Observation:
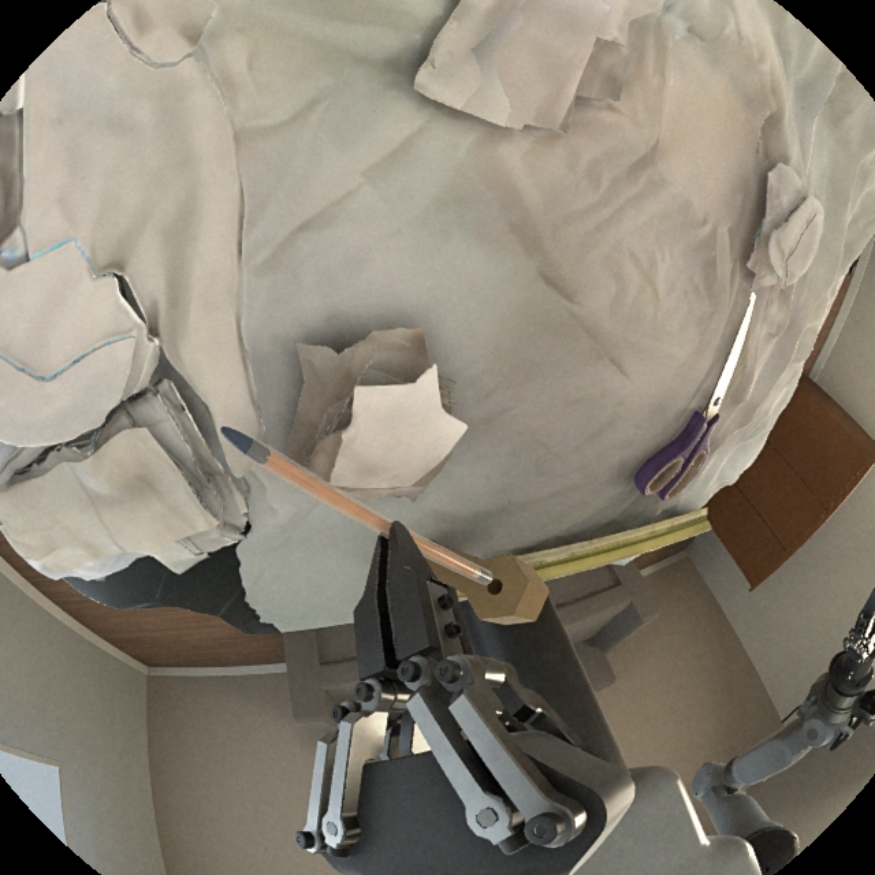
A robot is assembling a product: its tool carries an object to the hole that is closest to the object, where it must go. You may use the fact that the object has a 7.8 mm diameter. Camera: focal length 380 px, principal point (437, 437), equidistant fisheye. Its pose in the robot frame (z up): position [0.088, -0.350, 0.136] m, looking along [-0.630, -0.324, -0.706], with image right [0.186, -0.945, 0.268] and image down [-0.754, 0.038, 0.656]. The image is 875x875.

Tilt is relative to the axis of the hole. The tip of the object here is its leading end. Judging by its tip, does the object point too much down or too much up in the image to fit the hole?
down
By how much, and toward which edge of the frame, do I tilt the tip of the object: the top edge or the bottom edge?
2° toward the top edge
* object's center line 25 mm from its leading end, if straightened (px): (461, 567)
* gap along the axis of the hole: 26 mm
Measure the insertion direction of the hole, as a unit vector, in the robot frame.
[-0.68, -0.73, 0.00]
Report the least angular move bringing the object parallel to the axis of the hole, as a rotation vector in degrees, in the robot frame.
[6, -5, -4]
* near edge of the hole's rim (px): (501, 589)
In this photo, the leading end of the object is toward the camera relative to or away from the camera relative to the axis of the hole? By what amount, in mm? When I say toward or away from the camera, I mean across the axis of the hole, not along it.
toward, 8 mm
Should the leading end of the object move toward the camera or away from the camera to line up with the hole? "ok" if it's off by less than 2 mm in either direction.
away
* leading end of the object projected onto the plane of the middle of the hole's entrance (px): (508, 586)
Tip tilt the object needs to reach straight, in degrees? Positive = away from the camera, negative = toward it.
+8°
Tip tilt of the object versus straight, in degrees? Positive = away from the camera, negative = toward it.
-8°
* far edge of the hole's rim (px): (488, 584)
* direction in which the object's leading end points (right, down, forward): [0.65, 0.52, 0.55]
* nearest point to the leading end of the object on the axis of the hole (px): (472, 578)
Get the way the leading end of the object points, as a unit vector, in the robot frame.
[-0.62, -0.77, 0.13]
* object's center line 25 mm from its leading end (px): (456, 563)
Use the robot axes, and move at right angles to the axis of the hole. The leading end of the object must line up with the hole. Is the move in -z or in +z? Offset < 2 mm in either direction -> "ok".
-z
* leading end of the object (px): (487, 578)
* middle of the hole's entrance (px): (494, 586)
